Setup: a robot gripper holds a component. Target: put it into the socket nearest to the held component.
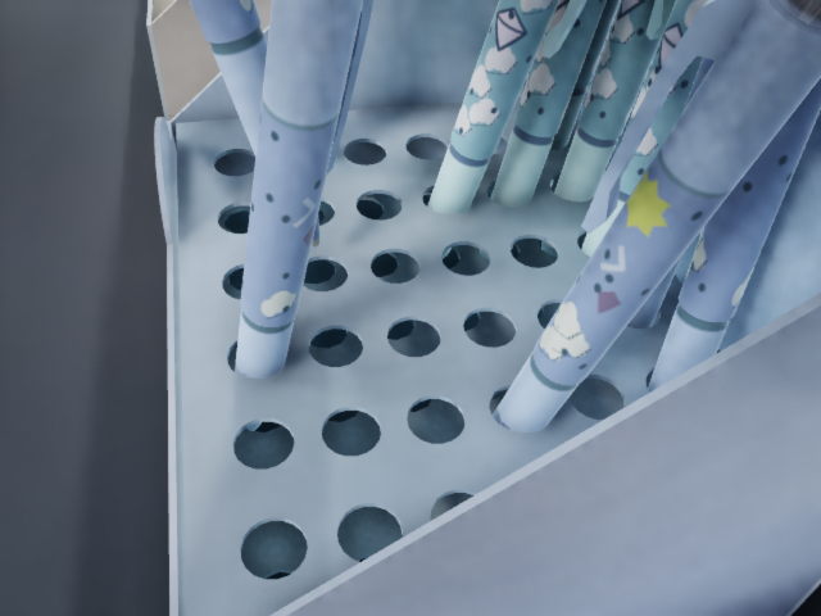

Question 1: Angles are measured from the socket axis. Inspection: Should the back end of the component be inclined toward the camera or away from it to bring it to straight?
The back end should be inclined 5° toward the camera.
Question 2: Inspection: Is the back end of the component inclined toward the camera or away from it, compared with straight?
The back end is inclined 5° away from the camera.
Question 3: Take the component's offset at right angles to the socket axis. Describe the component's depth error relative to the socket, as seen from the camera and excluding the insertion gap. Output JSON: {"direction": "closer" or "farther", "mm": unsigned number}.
{"direction": "farther", "mm": 3.9}
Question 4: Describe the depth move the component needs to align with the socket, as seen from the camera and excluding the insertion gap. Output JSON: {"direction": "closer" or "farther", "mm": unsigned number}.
{"direction": "closer", "mm": 3.9}
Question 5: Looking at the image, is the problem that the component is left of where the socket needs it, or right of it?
It's left of it.
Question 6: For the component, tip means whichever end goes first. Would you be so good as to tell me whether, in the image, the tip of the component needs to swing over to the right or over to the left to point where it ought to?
It needs to swing 15° over to the left.
